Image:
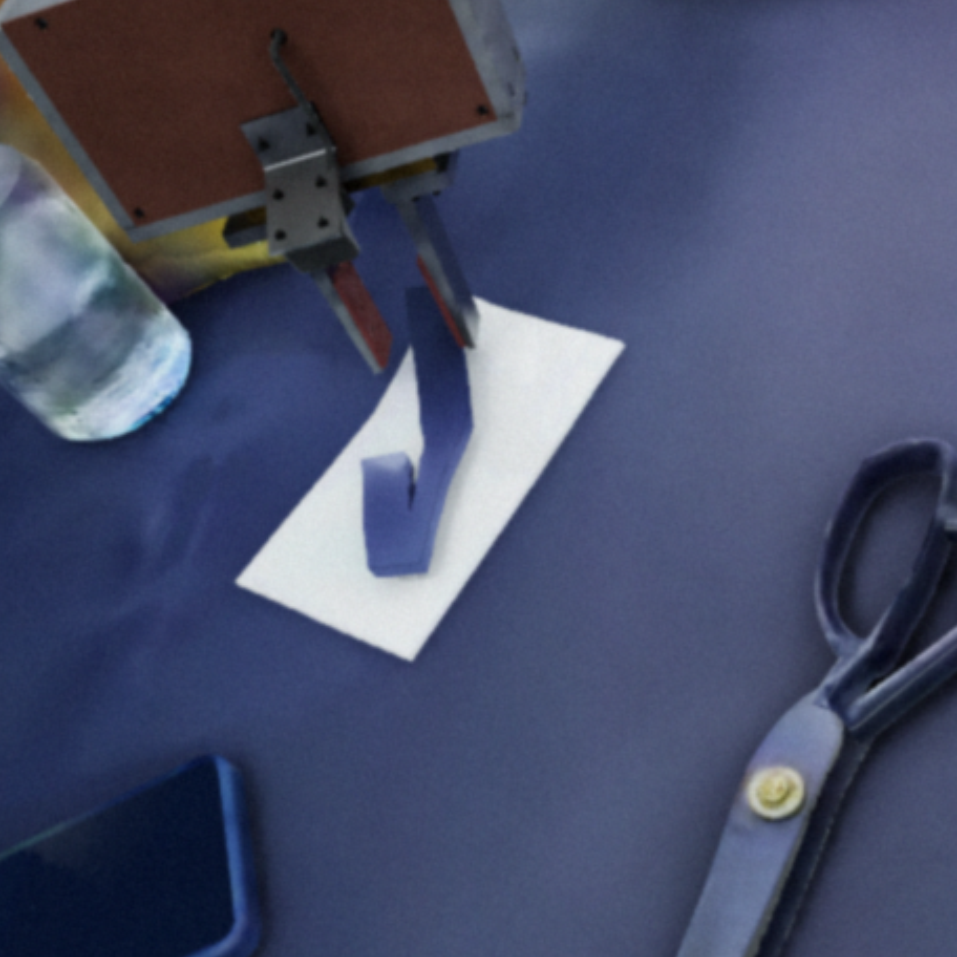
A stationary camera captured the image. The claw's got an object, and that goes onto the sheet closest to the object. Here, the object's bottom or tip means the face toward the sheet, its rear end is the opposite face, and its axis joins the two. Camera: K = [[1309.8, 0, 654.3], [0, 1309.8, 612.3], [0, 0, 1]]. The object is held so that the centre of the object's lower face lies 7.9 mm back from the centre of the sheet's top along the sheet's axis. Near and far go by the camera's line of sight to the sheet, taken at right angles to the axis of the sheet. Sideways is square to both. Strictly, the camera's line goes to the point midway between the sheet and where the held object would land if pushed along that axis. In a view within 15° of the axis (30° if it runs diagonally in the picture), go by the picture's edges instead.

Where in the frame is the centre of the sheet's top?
(429, 452)
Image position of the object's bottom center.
(426, 423)
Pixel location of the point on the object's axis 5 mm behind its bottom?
(421, 415)
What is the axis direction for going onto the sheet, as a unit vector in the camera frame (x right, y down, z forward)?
[0.32, 0.55, 0.77]
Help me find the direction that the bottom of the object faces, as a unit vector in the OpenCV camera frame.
[0.28, 0.53, 0.80]
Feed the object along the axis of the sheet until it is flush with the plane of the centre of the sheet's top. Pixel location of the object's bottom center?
(435, 437)
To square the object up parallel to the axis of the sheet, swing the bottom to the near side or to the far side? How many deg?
Near side, 3°
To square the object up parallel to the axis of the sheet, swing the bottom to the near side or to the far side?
Near side
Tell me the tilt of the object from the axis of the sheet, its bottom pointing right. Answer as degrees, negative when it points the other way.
-1
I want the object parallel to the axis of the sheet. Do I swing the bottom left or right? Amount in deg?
Right, 1°
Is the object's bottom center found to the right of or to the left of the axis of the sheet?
Right
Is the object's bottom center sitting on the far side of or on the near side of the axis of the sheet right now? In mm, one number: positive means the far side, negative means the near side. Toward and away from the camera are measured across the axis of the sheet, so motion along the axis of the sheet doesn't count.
6.0
